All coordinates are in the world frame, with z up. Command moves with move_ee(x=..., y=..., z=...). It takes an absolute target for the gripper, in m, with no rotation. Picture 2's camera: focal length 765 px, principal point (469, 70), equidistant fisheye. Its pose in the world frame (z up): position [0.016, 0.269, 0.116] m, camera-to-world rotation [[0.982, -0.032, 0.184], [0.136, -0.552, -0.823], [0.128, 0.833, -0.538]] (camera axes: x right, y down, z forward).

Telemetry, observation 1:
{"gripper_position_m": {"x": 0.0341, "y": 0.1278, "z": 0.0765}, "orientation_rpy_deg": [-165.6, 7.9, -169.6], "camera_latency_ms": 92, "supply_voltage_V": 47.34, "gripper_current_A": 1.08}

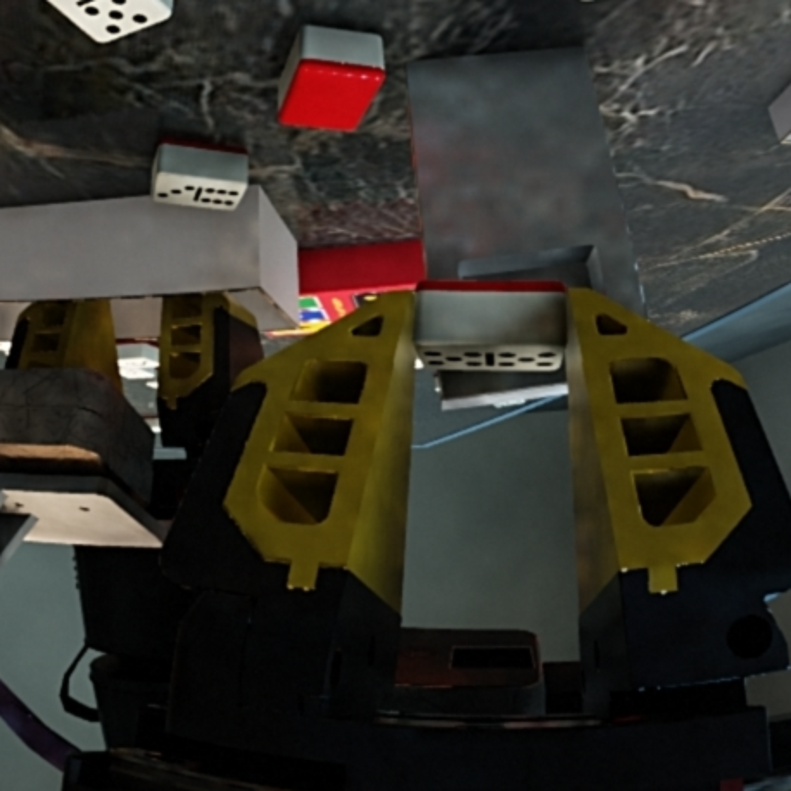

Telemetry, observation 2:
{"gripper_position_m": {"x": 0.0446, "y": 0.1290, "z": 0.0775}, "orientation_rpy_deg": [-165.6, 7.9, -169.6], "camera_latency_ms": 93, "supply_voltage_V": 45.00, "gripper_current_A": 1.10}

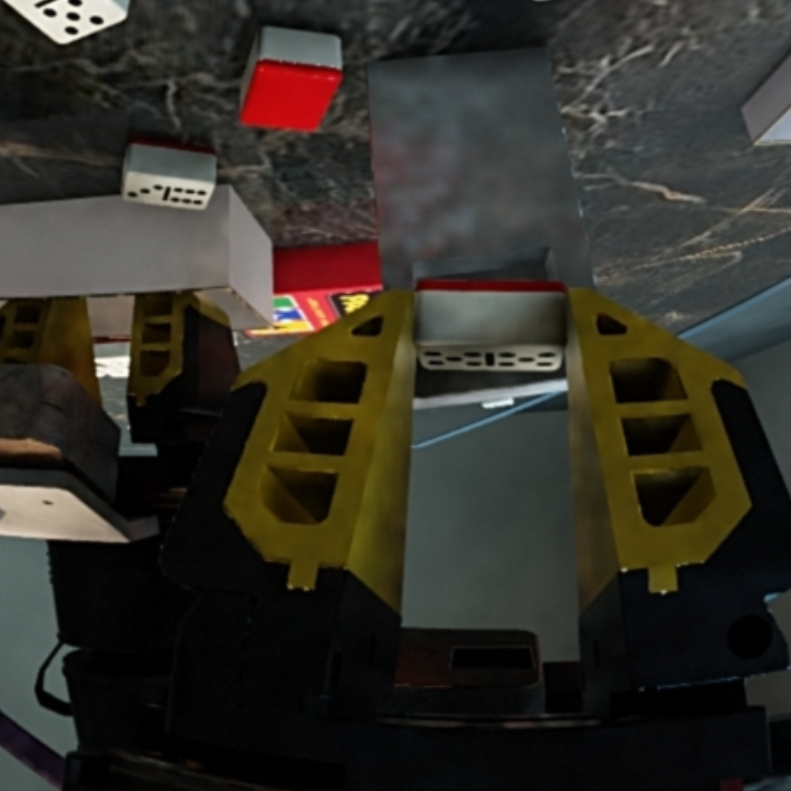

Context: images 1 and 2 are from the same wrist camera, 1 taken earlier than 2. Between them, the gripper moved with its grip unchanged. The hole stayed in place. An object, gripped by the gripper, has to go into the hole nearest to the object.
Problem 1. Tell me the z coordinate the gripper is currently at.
0.0775 m
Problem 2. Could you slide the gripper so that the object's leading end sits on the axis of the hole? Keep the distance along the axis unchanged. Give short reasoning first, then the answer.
Now at {"x": 0.0446, "y": 0.1290, "z": 0.0775}
Move by {"x": 0.0017, "y": 0.0002, "z": -0.0147}
x: 0.0446 + 0.0017 = 0.0463
y: 0.1290 + 0.0002 = 0.1292
z: 0.0775 - 0.0147 = 0.0628
=> move_ee(x=0.0463, y=0.1292, z=0.0628)
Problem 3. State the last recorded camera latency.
93 ms
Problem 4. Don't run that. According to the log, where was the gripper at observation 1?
{"x": 0.0341, "y": 0.1278, "z": 0.0765}
